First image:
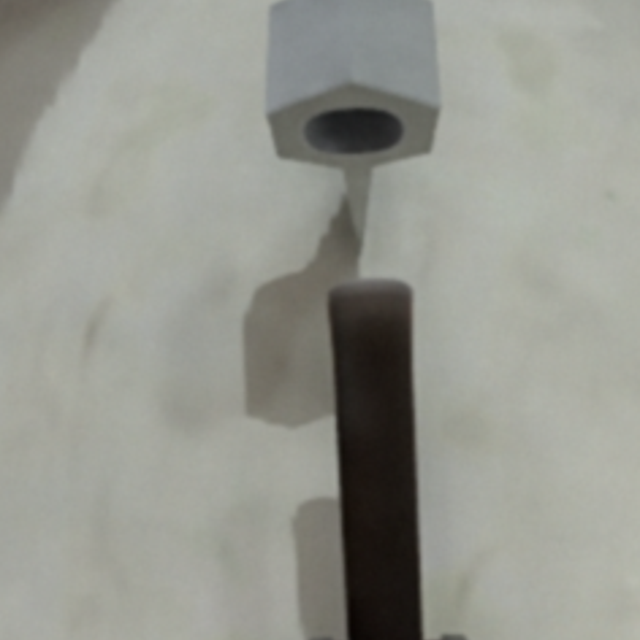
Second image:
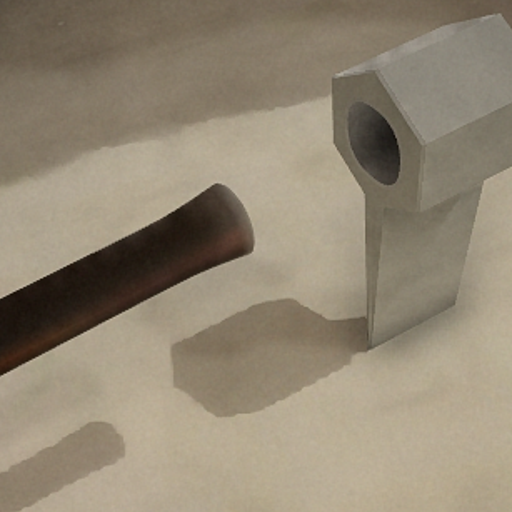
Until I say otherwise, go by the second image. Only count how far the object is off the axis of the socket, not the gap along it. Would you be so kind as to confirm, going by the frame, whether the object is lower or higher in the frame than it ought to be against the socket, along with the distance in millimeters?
Lower, 1.0 mm
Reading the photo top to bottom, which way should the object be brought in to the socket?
Toward the top
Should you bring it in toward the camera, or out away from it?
Out away from it
